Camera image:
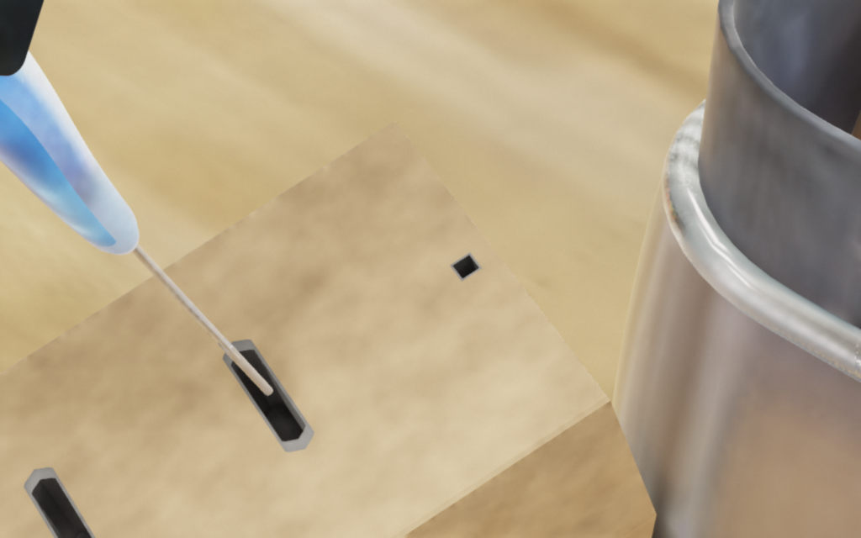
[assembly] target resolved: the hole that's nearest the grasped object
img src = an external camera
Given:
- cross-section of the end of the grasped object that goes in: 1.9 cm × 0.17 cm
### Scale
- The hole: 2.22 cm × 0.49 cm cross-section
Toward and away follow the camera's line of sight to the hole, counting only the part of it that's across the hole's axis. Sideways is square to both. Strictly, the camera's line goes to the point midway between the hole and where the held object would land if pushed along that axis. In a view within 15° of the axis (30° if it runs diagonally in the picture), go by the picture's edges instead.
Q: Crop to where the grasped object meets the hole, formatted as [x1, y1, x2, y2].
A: [0, 38, 500, 538]
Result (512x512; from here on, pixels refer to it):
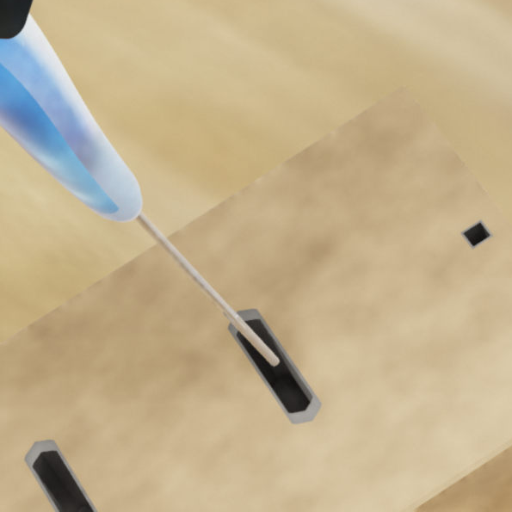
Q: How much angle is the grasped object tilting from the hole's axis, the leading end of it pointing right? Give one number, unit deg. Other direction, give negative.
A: 7
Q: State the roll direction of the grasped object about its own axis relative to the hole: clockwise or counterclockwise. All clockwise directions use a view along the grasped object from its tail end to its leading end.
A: counterclockwise
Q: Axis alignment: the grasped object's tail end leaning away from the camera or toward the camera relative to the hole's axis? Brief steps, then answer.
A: Leading end at (247, 332)
50 mm back along its center line: (132, 210)
If it were straight, that would be at (152, 170)
The difference has a component of 23.1 px toward the camera
At about 5.08 px/mm, that's 23.1 / 5.08 = 4.5 mm
Its tail end leans asin(4.5 / 50) = 5° that way, so its leading end points away from the camera
Answer: toward
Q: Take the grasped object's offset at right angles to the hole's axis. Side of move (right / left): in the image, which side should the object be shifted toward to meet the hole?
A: Right
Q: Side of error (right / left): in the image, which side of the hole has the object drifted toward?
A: Left
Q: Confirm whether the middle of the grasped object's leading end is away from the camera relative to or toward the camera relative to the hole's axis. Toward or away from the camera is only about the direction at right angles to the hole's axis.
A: away
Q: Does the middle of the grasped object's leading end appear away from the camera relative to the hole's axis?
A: yes
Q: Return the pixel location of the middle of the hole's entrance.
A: (274, 365)
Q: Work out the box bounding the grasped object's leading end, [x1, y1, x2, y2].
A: [213, 297, 281, 368]
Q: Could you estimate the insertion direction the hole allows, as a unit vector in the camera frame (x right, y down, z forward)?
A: [0.25, 0.53, 0.81]
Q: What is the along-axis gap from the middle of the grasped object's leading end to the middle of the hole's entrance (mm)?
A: 8.7 mm
